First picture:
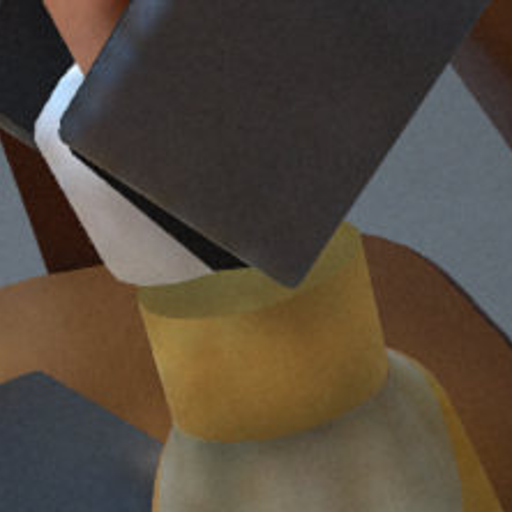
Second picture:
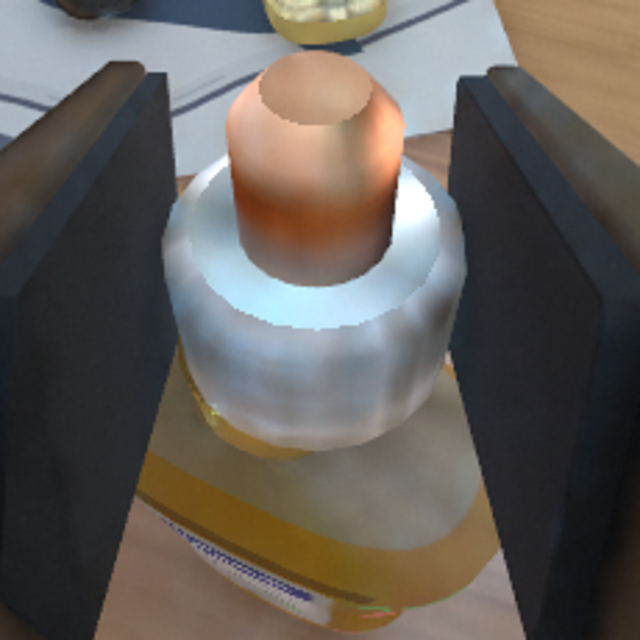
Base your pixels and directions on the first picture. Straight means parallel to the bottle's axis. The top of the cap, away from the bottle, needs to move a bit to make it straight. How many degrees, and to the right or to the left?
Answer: 11° to the right

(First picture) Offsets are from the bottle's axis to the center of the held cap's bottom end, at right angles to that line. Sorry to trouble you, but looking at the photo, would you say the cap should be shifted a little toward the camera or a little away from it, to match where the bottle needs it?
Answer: toward

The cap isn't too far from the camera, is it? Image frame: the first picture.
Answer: Yes, it is.

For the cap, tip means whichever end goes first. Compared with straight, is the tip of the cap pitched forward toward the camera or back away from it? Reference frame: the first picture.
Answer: The tip is pitched back away from the camera.
